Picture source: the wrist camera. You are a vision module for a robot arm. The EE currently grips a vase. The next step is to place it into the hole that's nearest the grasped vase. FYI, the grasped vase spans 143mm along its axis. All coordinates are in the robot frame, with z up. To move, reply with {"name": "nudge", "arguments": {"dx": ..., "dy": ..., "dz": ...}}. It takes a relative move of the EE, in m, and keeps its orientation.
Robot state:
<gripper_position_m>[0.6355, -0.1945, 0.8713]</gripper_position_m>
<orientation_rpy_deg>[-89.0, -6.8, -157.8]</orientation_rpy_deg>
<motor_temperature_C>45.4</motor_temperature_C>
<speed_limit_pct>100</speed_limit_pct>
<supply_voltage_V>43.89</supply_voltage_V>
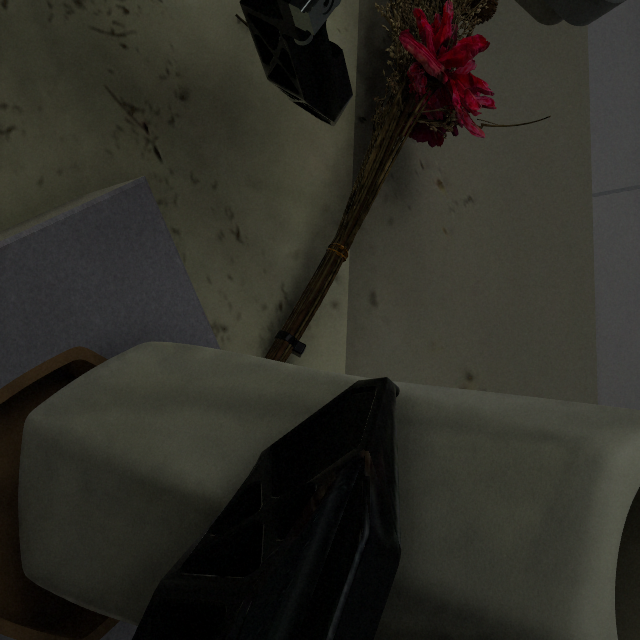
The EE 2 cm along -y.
{"name": "nudge", "arguments": {"dx": 0.0000, "dy": -0.0200, "dz": 0.0000}}
